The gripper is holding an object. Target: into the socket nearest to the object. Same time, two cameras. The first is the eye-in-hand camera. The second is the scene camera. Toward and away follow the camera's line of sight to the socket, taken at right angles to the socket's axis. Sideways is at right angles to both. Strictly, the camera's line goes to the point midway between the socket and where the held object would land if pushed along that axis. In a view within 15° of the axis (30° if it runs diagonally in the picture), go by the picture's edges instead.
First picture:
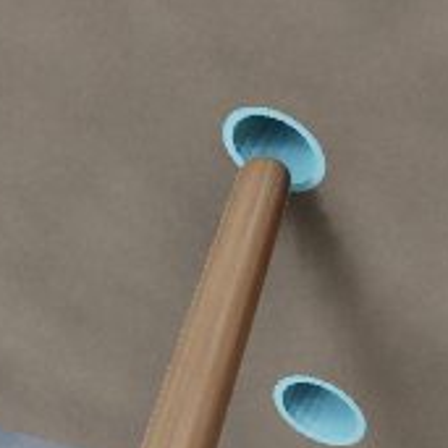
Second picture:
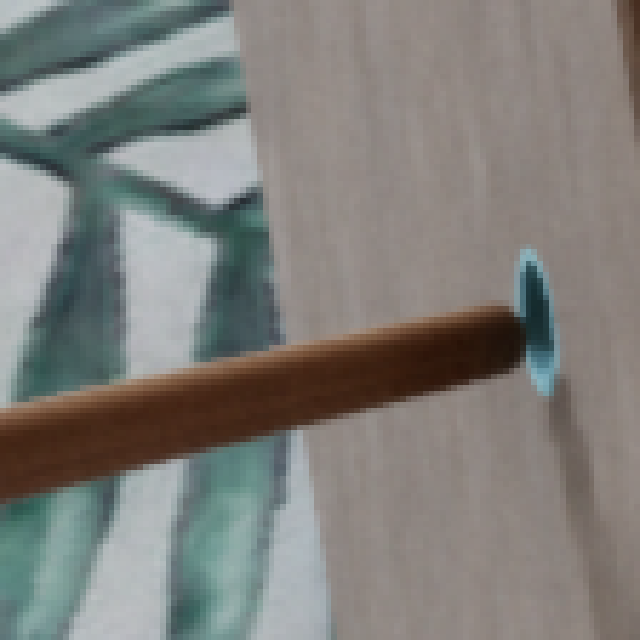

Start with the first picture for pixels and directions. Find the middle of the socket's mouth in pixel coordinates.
(273, 149)

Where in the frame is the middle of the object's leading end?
(269, 165)

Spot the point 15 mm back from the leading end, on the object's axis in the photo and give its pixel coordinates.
(210, 350)

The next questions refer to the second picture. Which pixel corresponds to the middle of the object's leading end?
(518, 333)

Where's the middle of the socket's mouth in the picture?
(537, 322)

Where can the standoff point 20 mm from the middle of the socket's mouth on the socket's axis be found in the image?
(141, 375)

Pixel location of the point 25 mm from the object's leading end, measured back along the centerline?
(54, 443)

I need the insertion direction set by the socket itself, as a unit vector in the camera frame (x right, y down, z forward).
[0.96, -0.12, 0.26]

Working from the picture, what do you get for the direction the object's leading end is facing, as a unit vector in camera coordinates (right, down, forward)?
[0.88, -0.20, 0.43]

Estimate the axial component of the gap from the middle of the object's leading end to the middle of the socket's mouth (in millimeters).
1 mm

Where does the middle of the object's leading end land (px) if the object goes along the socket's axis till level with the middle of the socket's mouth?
(539, 330)

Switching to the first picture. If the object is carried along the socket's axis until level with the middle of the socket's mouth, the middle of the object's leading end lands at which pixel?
(276, 155)

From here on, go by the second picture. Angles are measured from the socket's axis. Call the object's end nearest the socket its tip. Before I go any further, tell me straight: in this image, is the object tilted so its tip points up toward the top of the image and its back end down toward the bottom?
Yes

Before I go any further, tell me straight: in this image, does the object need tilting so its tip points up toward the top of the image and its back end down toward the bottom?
No
